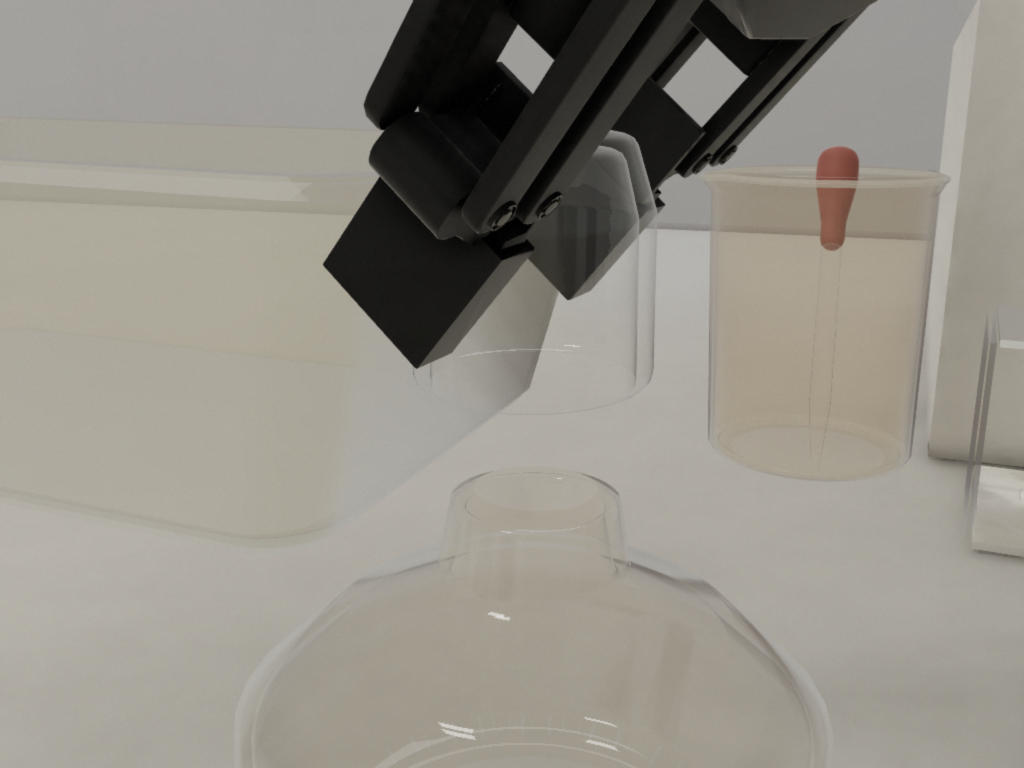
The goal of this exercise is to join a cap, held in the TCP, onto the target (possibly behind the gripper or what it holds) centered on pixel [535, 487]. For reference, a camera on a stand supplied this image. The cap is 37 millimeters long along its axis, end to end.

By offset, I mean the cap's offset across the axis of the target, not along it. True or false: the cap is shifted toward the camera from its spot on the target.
False
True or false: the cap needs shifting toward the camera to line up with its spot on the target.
True
